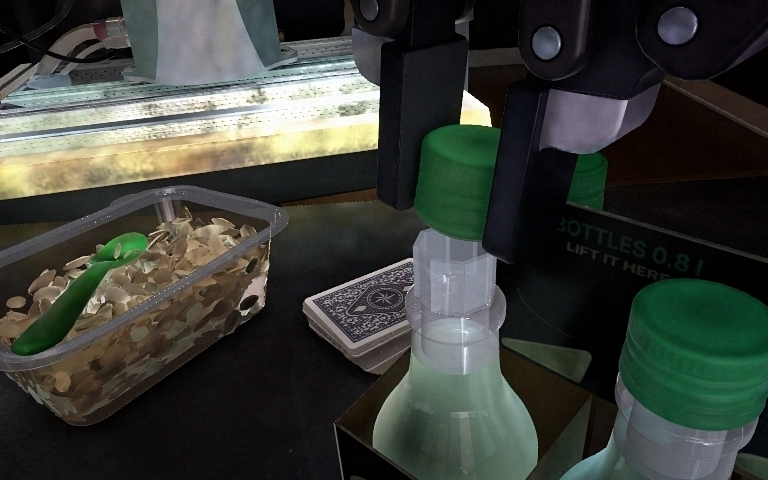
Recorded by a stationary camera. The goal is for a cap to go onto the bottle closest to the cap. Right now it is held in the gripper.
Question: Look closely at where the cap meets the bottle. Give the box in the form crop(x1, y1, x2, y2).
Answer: crop(370, 70, 580, 280)
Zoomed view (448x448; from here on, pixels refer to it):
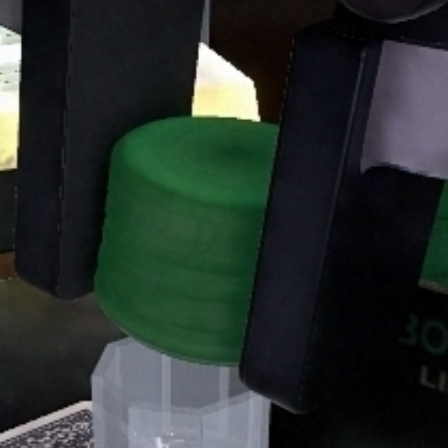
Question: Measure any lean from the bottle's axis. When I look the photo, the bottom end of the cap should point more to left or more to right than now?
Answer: right
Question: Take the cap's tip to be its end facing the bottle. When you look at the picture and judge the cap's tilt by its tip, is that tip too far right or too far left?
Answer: The tip is too far left.
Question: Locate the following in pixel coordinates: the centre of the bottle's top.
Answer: [182, 368]
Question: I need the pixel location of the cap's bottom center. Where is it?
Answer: [210, 311]
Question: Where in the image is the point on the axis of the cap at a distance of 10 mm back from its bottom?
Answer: [223, 228]
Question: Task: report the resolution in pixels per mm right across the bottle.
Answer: 9.1
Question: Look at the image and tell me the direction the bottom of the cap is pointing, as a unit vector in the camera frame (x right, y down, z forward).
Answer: [-0.06, 0.84, 0.53]
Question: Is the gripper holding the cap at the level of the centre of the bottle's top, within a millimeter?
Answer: No
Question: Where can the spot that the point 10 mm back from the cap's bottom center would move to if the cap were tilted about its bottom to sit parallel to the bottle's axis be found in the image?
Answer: [212, 225]
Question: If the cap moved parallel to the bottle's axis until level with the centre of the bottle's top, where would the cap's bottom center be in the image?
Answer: [209, 367]
